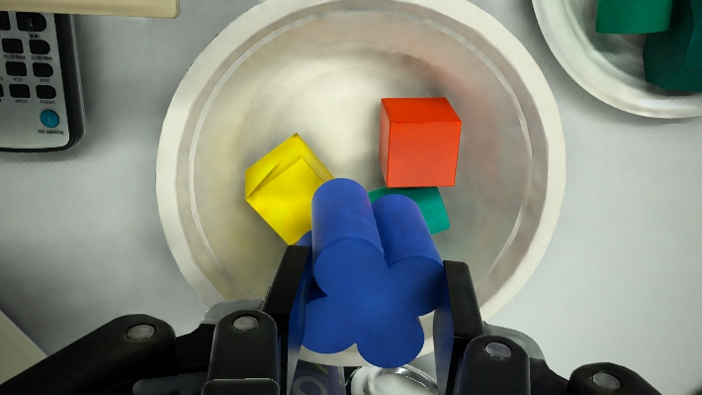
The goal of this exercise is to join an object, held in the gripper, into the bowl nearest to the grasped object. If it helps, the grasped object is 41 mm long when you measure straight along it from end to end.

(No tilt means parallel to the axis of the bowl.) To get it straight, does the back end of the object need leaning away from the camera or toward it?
Toward the camera
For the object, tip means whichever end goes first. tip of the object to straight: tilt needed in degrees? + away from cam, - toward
+2.5°
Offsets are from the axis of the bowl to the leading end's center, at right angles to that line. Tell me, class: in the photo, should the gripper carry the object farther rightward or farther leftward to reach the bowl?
It should carry it farther rightward.
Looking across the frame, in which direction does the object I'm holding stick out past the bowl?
To the left.
